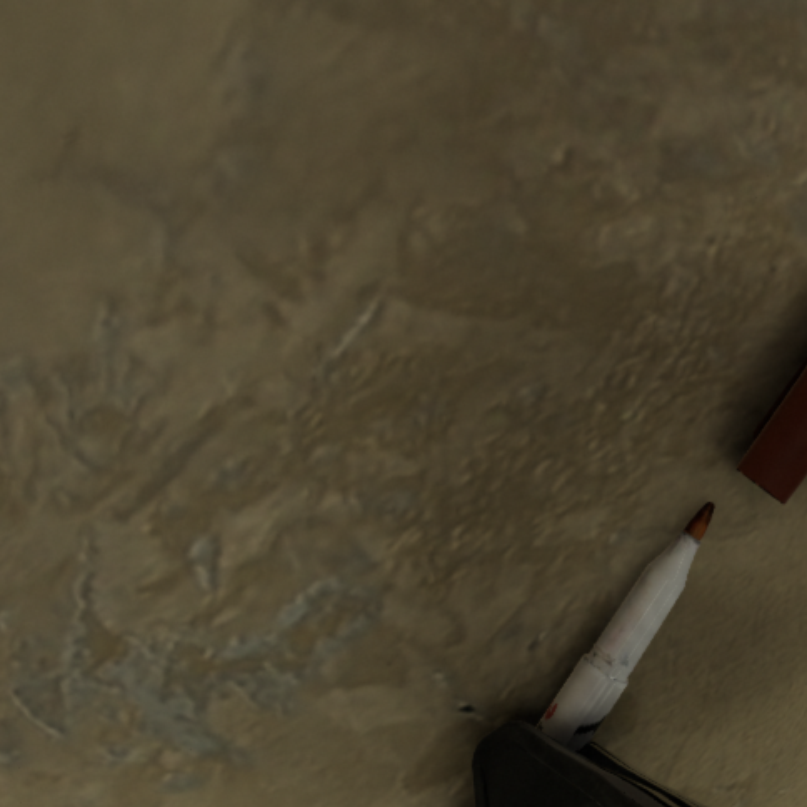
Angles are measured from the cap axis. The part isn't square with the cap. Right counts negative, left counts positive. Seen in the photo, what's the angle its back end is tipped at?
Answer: -5°
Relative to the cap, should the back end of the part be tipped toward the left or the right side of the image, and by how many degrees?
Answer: Toward the left side, 5 degrees
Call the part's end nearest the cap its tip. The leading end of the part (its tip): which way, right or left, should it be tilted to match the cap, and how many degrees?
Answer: Right, 5°
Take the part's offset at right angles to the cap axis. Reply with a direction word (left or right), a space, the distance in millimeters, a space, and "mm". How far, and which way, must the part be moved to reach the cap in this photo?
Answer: right 5 mm
